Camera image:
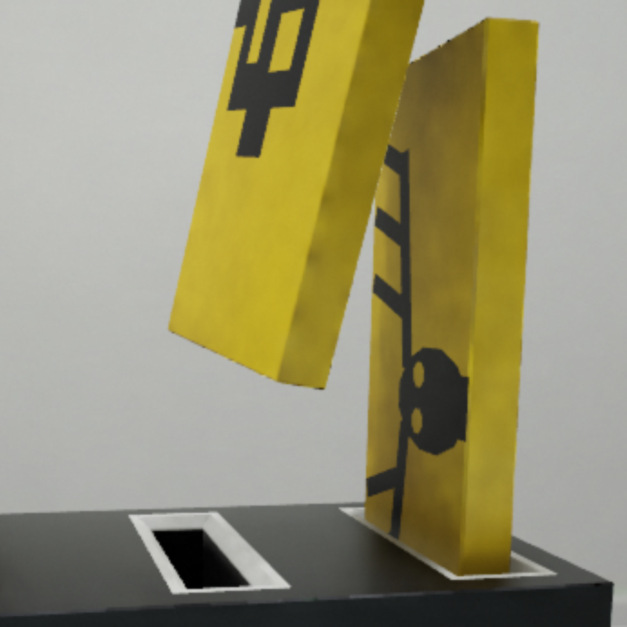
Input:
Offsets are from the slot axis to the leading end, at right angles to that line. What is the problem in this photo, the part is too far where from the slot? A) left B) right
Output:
B
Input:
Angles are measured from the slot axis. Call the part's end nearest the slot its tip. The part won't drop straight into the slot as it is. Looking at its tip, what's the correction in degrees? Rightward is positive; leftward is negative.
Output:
+12°
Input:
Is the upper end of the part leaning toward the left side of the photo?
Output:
No
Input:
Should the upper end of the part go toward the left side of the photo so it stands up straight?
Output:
Yes
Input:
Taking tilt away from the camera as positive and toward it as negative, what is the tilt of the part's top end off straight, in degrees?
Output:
-3°
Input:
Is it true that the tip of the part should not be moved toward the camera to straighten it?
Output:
No
